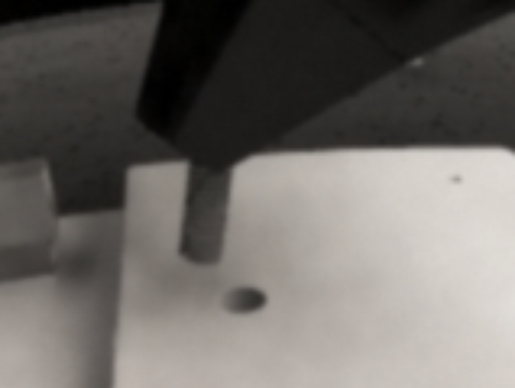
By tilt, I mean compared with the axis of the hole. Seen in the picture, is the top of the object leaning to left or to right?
right
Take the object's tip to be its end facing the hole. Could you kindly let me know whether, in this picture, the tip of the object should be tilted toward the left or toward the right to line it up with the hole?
The tip should be tilted toward the right.
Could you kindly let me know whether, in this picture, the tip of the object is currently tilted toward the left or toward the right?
The tip is tilted toward the left.
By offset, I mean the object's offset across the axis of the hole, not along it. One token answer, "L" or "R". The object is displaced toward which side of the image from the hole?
L
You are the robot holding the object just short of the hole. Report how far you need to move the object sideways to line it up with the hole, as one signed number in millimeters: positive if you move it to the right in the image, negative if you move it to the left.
+7 mm
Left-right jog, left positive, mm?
-7 mm
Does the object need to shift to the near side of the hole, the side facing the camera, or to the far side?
near
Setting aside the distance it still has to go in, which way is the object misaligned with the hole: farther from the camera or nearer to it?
Farther
